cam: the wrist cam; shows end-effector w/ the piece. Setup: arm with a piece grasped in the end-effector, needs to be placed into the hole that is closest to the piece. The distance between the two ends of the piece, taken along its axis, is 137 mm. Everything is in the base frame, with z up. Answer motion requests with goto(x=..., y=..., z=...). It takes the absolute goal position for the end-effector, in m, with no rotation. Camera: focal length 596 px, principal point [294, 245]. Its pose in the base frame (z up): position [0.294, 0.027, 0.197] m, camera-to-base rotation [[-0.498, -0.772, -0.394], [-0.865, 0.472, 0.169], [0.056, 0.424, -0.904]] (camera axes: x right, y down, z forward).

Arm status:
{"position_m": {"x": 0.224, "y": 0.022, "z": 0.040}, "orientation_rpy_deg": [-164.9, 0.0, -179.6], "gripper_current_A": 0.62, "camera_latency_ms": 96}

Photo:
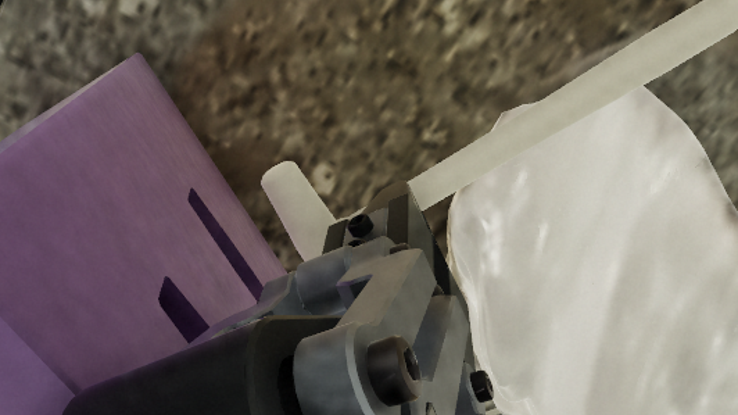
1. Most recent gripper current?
0.62 A
